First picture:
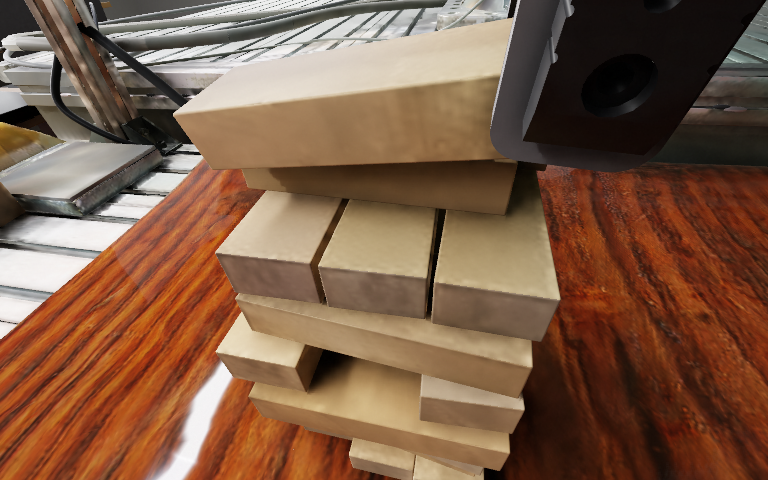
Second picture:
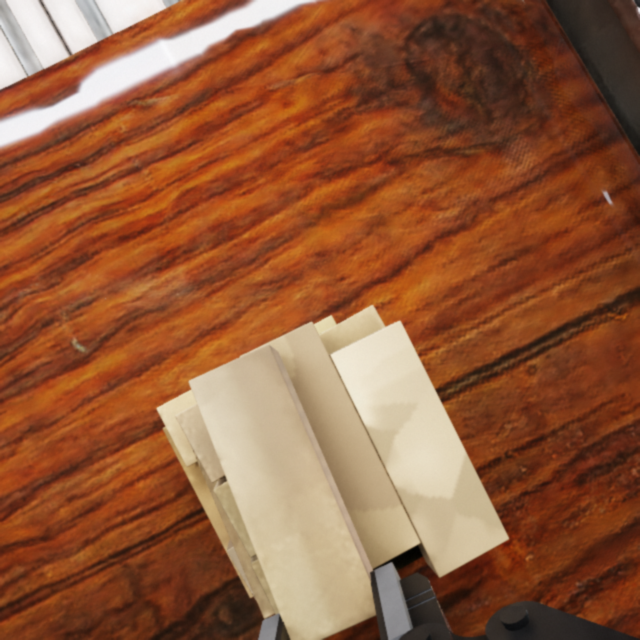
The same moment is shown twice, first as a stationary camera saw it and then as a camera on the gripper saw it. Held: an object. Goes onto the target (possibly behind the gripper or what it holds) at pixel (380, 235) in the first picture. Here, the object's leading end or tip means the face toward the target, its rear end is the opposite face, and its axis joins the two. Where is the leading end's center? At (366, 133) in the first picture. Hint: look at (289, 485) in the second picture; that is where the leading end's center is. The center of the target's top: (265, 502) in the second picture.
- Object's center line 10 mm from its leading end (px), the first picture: (353, 90)
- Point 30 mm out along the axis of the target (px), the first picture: (371, 112)
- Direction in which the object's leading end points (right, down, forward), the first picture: [0.23, 0.67, 0.70]
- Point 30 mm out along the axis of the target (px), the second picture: (264, 526)
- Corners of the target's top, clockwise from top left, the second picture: (211, 482), (285, 448), (317, 522), (243, 557)
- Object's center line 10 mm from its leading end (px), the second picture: (284, 488)
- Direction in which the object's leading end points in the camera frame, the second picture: [0.10, 0.18, 0.98]
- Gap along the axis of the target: 21.1 mm
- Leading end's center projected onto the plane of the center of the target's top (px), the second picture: (287, 473)
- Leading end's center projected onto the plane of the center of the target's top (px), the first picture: (372, 208)

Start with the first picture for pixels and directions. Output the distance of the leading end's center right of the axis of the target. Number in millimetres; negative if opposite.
-1.4

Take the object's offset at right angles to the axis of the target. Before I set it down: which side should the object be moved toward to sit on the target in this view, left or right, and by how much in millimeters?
Right, 1.4 millimeters

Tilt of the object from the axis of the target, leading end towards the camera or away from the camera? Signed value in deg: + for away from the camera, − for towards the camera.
5

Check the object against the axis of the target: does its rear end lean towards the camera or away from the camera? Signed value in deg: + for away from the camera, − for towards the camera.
-5

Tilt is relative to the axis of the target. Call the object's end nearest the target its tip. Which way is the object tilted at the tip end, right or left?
Right

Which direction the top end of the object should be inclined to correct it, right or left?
It should be inclined to the right.

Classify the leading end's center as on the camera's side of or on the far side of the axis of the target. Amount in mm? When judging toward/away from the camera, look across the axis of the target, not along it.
11.4 mm to the far side

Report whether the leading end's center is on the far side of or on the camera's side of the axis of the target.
Far side

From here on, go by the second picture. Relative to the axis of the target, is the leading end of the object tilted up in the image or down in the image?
Down

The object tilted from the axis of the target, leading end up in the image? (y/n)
No

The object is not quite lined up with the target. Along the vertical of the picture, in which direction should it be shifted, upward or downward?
Downward

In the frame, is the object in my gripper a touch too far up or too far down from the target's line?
up
